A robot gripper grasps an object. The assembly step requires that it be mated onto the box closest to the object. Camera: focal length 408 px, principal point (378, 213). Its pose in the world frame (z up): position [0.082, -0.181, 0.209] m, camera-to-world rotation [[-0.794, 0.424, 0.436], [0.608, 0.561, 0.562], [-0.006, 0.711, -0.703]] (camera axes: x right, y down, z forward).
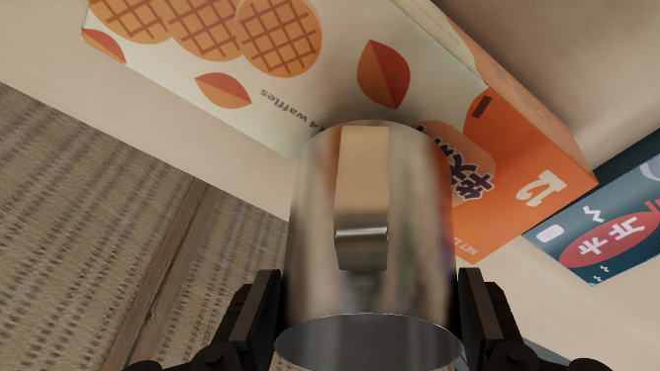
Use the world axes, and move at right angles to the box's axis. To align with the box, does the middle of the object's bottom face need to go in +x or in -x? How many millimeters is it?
15.1 mm -x

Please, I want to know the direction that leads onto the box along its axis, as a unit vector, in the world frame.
[0.00, 0.00, -1.00]

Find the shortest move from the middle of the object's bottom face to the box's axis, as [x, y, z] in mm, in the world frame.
[-15.1, -17.3, 0.0]

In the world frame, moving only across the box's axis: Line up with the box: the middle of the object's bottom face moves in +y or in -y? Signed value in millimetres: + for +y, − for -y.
-17.3

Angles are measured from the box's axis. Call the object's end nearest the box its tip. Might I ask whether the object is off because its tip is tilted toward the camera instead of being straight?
Yes

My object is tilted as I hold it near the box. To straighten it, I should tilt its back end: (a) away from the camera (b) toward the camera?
b

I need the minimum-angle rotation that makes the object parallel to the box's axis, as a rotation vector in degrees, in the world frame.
[5, -4, 0]

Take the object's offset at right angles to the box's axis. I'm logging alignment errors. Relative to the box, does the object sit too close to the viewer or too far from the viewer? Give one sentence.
It sits too far from the viewer.

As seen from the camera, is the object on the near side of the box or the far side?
far
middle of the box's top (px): (375, 122)
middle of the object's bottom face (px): (372, 179)
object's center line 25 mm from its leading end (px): (371, 222)
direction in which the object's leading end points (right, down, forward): [0.01, -0.79, 0.61]
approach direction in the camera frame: [0.01, -0.71, 0.70]
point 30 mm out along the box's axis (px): (374, 164)
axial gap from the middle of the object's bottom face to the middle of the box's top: 11.7 mm
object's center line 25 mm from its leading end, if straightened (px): (371, 217)
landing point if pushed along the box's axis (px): (372, 163)
